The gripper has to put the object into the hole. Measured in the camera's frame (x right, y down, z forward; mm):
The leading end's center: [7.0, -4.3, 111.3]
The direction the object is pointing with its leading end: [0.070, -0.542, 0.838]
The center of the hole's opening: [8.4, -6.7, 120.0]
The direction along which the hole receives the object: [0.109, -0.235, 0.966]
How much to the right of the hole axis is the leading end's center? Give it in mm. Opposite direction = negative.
-0.4
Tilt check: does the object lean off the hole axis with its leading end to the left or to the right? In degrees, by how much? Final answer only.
2° left
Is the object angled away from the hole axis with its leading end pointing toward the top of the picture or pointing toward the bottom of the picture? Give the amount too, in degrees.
19° up
